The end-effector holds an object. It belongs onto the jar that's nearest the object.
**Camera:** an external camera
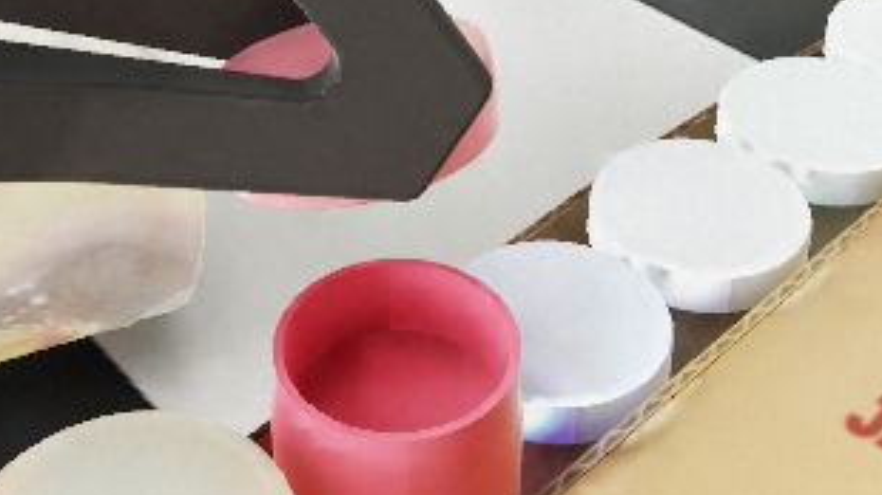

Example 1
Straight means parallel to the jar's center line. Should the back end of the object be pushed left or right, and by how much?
Right, 9.5°

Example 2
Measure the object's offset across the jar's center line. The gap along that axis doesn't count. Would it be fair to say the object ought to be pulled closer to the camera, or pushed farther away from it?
pulled

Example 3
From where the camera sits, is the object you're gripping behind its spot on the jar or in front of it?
Behind

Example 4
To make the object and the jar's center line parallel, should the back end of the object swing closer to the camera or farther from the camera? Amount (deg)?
11.9° closer

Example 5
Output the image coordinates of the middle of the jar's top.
(397, 342)

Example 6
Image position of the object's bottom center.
(360, 139)

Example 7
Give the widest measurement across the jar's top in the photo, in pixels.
247

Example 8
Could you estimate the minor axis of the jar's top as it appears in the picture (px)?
181

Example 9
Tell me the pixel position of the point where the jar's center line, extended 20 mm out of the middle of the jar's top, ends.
(397, 183)

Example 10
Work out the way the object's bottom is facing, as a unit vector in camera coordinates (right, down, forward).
[0.16, 0.95, 0.27]

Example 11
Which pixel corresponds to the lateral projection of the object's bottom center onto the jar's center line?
(397, 240)

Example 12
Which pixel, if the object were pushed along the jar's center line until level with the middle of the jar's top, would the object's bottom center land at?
(362, 235)
